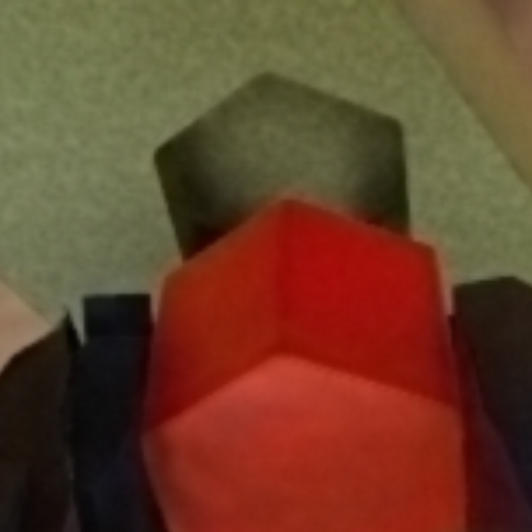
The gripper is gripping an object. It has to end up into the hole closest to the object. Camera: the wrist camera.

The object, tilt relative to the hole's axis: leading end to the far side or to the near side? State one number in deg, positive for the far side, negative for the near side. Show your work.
If it were straight, the object would be seen about 37° from end-on
It's seen about 38° from end-on
Its tail end leans 38 - 37 = 1° to the far side, so its leading end points to the near side
Answer: -1
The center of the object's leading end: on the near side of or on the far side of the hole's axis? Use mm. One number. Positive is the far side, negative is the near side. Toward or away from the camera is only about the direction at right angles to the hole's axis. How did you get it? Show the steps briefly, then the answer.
Leading end at [307, 324], hole at [285, 199]
Gap along the axis ≈ 24.4 mm
Pushed straight in, it lands at [308, 211]
Its miss has a component of 11.9 px to the far side
Scale that way ≈ 6.66 px/mm
Offset = 11.9 / 6.66 = 1.8 mm
Answer: 1.8
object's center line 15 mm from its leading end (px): [307, 412]
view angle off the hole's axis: 31°
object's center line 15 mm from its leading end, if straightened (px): [307, 410]
